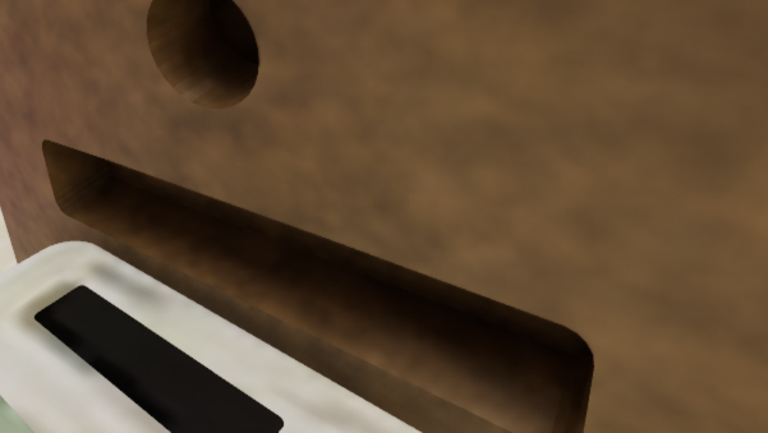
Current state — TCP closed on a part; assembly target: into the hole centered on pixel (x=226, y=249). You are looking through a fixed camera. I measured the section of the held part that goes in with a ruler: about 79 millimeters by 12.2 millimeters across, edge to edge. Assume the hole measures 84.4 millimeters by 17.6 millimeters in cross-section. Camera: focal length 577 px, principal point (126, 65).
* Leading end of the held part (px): (238, 350)
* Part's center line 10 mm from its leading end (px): (193, 393)
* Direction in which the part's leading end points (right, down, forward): [0.74, -0.28, 0.62]
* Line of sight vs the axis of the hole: 54 degrees
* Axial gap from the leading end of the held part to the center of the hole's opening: 4 mm
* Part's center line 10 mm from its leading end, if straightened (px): (198, 400)
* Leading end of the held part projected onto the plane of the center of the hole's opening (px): (253, 332)
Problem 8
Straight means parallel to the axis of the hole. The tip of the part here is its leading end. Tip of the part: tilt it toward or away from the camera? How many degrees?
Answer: Toward, 2°
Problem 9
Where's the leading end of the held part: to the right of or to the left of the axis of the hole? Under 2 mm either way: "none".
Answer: Right
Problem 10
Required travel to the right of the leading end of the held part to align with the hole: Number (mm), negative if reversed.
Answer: -10
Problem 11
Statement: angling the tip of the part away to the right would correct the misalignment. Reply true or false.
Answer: false
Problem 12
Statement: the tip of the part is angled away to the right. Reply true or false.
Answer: true
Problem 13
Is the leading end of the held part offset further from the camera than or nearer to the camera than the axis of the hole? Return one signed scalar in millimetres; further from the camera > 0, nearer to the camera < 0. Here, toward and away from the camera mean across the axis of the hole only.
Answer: 10
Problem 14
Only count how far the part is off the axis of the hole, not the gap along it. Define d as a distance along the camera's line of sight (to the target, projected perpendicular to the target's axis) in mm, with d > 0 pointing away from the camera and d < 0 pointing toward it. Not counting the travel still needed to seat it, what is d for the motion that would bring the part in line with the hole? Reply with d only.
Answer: -10
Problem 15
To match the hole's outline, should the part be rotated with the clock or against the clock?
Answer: with
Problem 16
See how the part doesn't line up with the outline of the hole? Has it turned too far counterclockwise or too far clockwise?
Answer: counterclockwise
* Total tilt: 7 degrees
